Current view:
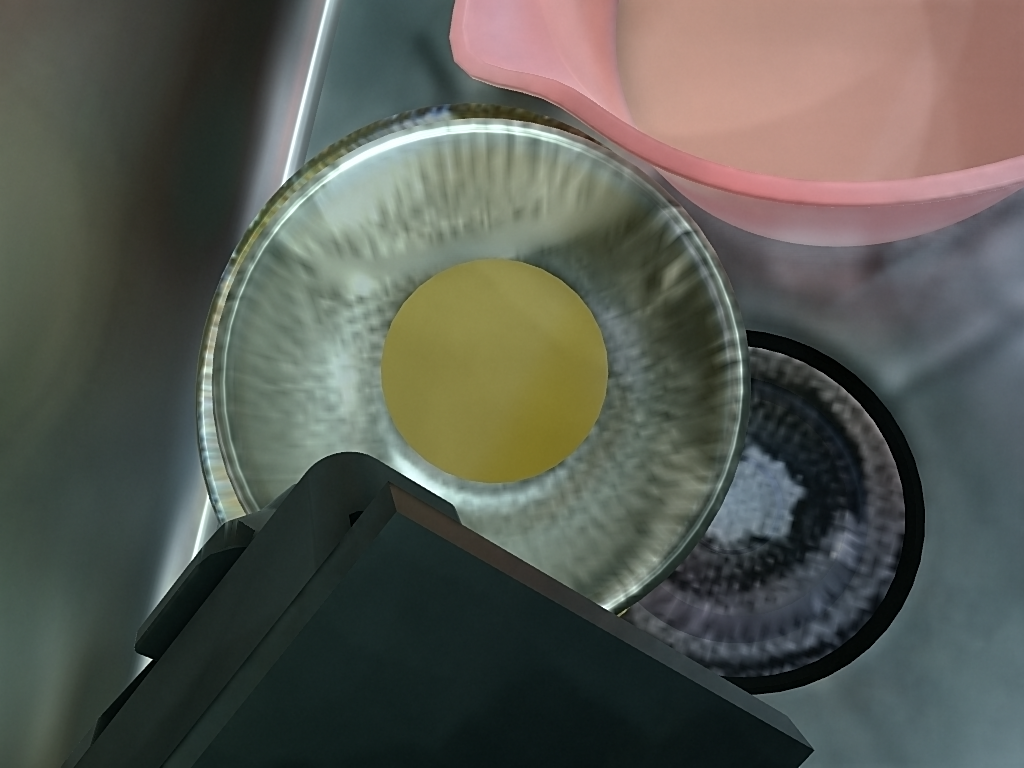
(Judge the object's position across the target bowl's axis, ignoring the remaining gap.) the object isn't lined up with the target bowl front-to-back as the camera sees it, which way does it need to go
back, away from the camera
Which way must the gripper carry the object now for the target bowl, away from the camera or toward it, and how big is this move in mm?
Away from the camera, 25.2 mm.
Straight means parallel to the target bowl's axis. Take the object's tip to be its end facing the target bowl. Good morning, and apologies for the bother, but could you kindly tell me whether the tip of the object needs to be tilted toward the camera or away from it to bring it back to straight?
Toward
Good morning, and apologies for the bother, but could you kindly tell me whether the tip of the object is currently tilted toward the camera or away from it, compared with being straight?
Away
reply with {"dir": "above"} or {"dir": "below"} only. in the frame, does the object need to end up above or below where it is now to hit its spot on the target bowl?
{"dir": "above"}
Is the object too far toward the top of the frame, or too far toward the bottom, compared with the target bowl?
Too far toward the bottom
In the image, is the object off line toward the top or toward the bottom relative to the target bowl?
Toward the bottom
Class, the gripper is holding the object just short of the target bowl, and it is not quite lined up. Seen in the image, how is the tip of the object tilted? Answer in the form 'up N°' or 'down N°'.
down 6.8°
